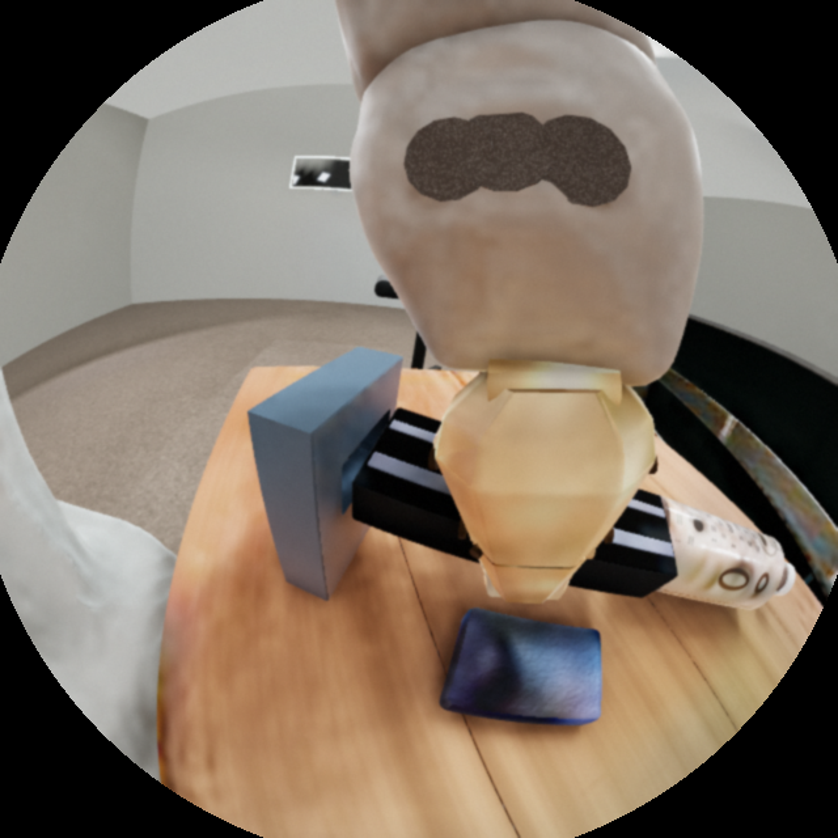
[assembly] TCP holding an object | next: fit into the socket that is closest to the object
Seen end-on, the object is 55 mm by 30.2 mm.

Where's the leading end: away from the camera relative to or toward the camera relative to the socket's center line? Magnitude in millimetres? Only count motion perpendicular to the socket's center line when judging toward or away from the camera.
Hard to tell from this view: probably between 8 mm toward and 2 mm away. A closer look or another angle would help.
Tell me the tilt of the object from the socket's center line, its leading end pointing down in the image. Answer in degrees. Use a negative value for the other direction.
-3
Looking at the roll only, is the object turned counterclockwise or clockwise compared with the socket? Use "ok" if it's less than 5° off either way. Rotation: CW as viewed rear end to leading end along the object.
counterclockwise
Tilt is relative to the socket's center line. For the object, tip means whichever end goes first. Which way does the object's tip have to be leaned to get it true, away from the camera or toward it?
Away
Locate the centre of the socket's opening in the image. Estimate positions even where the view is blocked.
(367, 457)
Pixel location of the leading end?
(374, 460)
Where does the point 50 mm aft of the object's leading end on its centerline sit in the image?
(472, 494)
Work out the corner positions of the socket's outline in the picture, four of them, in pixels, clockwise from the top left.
(390, 407), (385, 453), (342, 516), (342, 464)
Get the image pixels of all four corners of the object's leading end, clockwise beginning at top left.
(397, 405), (391, 444), (350, 519), (350, 482)
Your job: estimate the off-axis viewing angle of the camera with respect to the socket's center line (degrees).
73°
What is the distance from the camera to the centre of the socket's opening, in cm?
15.2 cm
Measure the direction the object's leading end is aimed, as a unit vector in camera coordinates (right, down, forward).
[-0.94, -0.32, 0.12]
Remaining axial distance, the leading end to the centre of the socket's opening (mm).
4 mm
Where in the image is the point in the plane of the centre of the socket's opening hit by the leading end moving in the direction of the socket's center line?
(367, 457)
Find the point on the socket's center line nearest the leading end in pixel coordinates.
(374, 460)
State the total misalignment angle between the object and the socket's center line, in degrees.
4°
